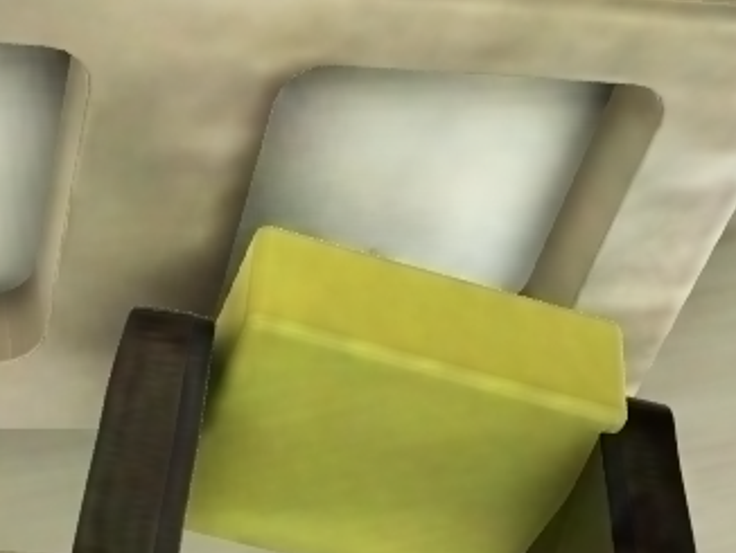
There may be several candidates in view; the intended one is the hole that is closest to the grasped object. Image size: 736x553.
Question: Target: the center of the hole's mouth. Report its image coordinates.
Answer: (428, 234)
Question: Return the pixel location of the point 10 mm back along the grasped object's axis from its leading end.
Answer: (379, 468)
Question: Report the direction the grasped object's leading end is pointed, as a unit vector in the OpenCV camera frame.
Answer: [0.08, -0.76, 0.65]
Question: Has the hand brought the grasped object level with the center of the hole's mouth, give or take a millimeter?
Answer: No
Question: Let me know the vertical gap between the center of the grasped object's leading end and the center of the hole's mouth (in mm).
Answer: 12.1
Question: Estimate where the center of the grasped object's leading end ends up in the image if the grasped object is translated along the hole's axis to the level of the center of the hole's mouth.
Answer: (353, 280)
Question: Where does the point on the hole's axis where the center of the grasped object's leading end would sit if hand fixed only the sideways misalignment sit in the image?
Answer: (463, 330)
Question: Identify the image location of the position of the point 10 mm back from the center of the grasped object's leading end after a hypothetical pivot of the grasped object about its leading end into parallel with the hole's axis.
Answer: (411, 465)
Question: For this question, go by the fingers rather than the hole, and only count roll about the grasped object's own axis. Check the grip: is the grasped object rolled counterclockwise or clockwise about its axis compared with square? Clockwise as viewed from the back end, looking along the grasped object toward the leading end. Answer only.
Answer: Clockwise
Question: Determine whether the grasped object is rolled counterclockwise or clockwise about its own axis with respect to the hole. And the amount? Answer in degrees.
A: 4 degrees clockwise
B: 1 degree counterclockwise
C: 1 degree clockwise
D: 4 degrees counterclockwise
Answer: A
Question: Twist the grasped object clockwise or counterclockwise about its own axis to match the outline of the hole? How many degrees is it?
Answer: 4 degrees counterclockwise
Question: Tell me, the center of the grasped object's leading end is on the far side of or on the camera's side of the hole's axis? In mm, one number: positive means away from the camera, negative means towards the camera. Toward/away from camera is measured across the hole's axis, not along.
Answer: 2.6
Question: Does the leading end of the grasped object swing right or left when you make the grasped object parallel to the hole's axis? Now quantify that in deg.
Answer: 15 degrees left
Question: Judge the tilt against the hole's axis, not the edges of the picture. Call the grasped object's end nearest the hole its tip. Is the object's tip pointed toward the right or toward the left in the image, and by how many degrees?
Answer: Toward the right, 15°
